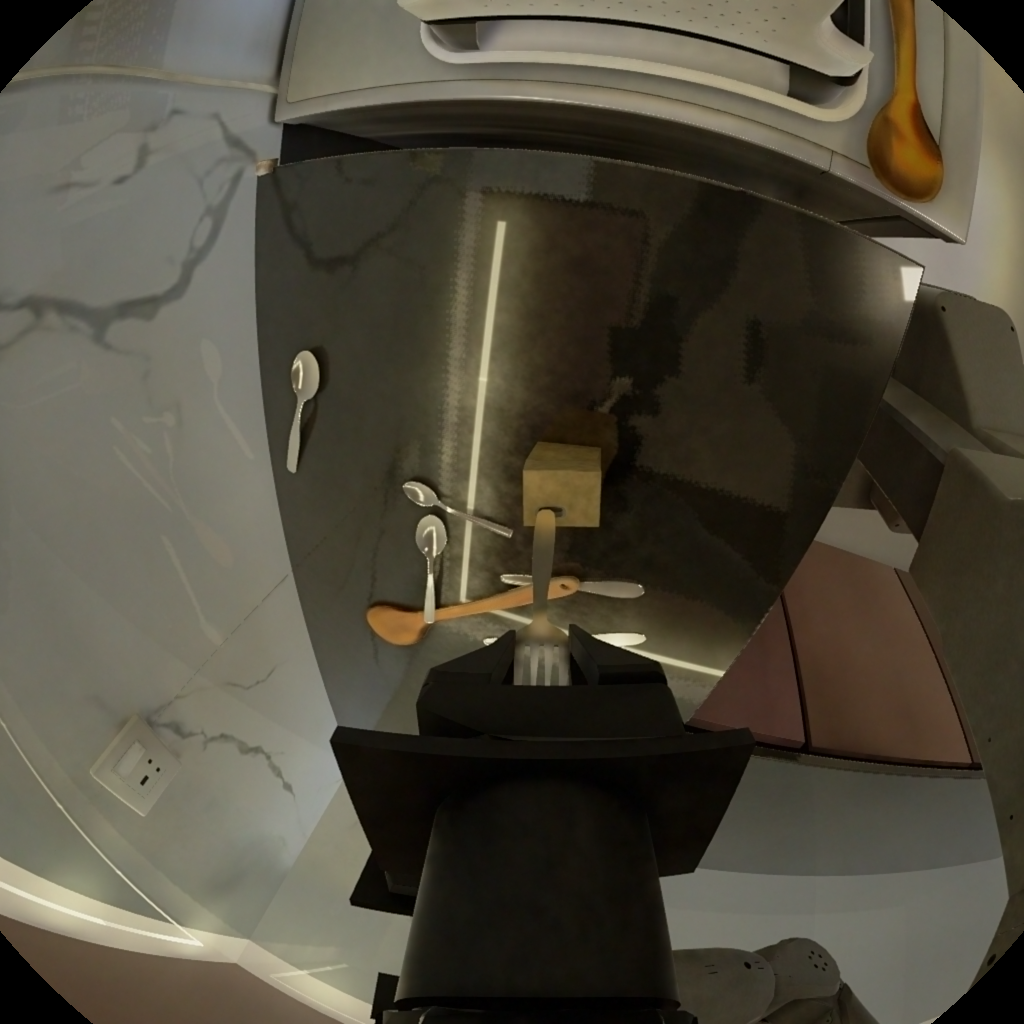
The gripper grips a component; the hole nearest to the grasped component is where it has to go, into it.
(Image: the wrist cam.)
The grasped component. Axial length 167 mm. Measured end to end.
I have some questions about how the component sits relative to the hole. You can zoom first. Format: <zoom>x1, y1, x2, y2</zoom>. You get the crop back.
<zoom>500, 480, 600, 580</zoom>
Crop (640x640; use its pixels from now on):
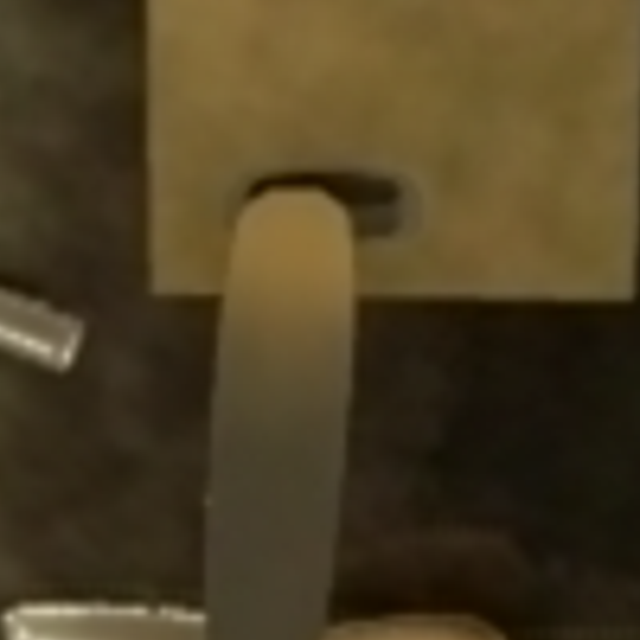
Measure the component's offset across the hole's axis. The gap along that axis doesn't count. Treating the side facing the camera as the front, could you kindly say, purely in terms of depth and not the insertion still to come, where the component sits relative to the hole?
In front of it
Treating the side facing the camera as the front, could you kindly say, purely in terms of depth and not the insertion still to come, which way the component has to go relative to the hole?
Toward the back
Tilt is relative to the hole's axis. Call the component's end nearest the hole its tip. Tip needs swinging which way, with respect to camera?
Away from the camera.
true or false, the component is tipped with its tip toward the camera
true
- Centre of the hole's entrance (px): [323, 206]
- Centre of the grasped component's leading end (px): [295, 193]
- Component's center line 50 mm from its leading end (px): [287, 463]
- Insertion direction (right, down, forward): [0.08, -0.30, 0.95]
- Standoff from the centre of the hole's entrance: 5.2 mm
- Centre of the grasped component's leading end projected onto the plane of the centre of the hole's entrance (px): [295, 178]
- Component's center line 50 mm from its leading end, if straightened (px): [288, 357]
